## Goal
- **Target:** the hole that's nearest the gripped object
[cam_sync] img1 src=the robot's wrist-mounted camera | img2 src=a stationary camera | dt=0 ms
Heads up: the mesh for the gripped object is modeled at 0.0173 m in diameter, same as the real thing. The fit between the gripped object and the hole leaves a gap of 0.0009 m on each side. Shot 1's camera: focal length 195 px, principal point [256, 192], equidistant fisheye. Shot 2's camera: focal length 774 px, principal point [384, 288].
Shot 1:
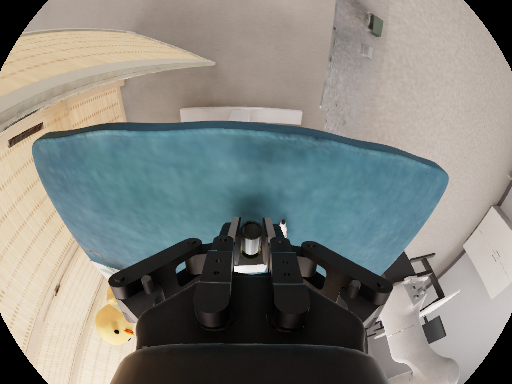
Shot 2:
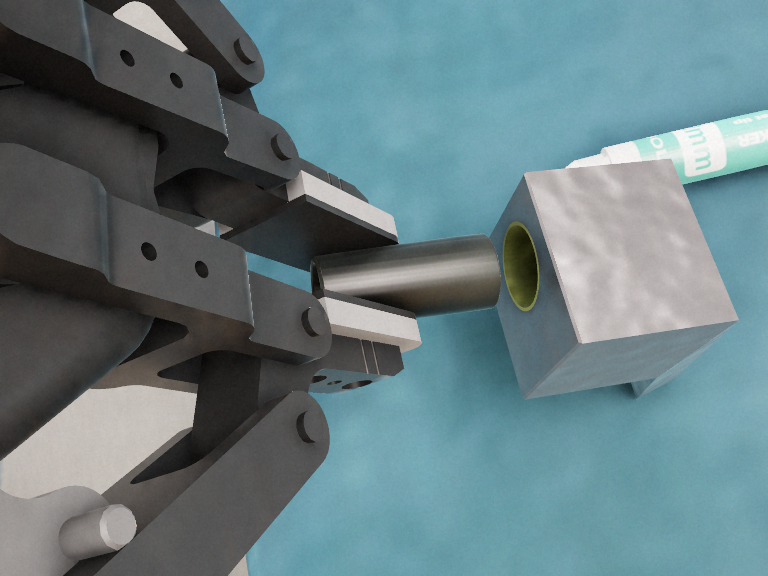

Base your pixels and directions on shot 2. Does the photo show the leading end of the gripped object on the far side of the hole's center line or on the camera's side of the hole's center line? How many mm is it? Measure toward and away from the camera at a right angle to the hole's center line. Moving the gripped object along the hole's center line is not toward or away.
0.9 mm to the far side
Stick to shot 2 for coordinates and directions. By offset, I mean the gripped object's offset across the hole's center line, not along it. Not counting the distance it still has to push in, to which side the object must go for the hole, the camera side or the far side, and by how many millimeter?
To the camera side, 0.9 mm.
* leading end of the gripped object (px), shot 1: [250, 245]
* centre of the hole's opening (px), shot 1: [250, 249]
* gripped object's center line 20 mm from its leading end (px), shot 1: [251, 238]
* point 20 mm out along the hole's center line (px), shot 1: [251, 242]
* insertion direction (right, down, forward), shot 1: [-0.05, 0.56, 0.83]
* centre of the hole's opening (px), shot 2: [519, 266]
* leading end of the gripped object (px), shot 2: [486, 271]
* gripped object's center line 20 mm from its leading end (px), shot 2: [402, 282]
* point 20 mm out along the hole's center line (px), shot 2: [436, 276]
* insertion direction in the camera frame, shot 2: [0.97, -0.12, 0.22]
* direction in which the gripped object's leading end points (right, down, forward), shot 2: [0.97, -0.13, 0.23]
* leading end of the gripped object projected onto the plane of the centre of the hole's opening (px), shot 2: [518, 267]
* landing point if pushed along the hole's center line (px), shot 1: [250, 248]
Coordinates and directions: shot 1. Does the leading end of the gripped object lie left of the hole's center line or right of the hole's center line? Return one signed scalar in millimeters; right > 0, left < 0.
0.2
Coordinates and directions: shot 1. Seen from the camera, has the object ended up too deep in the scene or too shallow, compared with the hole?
Too deep
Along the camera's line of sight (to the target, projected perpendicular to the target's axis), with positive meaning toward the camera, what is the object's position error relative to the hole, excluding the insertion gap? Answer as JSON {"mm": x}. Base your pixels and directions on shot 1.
{"mm": -0.9}
